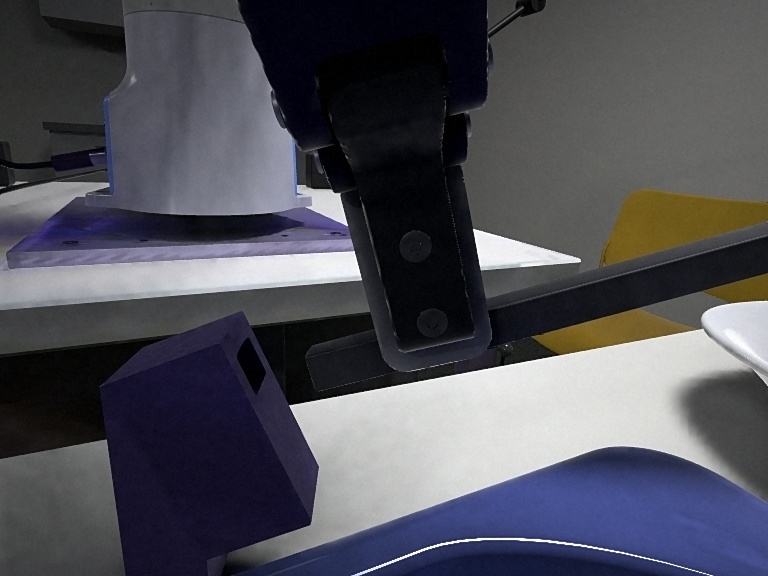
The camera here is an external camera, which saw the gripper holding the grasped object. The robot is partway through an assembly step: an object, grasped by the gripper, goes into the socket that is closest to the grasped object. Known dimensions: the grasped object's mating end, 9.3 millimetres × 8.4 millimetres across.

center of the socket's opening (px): (251, 364)
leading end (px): (313, 368)
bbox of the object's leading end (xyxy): [303, 344, 321, 393]
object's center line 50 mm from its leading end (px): (537, 307)
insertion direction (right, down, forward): [-0.94, 0.34, 0.06]
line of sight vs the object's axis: 75 degrees
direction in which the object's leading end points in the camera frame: [-0.96, 0.27, 0.07]
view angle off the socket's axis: 69 degrees
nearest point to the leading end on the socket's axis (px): (306, 344)
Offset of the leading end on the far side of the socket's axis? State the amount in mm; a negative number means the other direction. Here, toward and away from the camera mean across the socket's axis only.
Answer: -0.8
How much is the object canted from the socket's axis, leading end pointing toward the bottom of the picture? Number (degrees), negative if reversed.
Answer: -5
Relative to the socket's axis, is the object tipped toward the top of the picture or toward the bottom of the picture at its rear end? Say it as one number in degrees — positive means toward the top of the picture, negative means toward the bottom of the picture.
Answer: -5
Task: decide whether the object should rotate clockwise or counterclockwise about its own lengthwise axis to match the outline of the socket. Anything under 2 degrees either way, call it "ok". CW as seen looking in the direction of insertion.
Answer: counterclockwise
